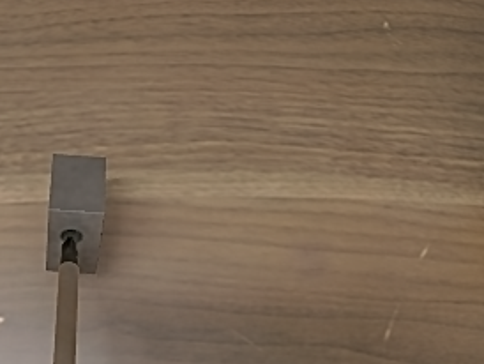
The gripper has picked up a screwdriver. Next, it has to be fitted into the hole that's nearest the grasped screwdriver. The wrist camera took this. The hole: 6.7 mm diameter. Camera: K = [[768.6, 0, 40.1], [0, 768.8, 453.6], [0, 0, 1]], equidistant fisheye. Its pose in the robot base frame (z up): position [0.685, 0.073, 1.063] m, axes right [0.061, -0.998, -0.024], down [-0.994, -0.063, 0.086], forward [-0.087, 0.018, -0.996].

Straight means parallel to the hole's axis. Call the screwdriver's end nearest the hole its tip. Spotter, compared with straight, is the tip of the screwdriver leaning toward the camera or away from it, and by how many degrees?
Away from the camera, 10°
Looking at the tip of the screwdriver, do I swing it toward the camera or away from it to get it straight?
Toward
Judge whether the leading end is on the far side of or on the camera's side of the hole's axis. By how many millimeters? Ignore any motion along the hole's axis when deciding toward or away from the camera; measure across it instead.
far side, 0.6 mm
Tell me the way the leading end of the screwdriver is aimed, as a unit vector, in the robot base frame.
[0.80, 0.00, -0.60]
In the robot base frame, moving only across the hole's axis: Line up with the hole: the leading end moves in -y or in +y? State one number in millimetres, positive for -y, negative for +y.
0.2
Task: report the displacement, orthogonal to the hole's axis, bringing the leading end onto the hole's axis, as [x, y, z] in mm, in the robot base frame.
[0.3, -0.2, 0.5]
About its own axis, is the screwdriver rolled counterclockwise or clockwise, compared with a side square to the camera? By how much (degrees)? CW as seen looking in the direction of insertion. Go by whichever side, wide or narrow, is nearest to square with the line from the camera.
Unclear from this view: probably between 10° clockwise and 25° counterclockwise. I'd look again from closer, or from another side.
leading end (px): (70, 237)
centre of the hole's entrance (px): (71, 236)
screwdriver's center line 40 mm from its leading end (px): (65, 334)
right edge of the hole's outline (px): (82, 236)
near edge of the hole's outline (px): (71, 229)
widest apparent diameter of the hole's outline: 21 px
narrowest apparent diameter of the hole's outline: 13 px
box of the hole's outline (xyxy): [60, 229, 82, 242]
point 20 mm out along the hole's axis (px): (68, 288)
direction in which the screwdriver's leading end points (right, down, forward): [0.06, -0.85, 0.53]
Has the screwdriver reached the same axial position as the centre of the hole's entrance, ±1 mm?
yes
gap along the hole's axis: 0.2 mm
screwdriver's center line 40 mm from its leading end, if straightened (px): (64, 347)
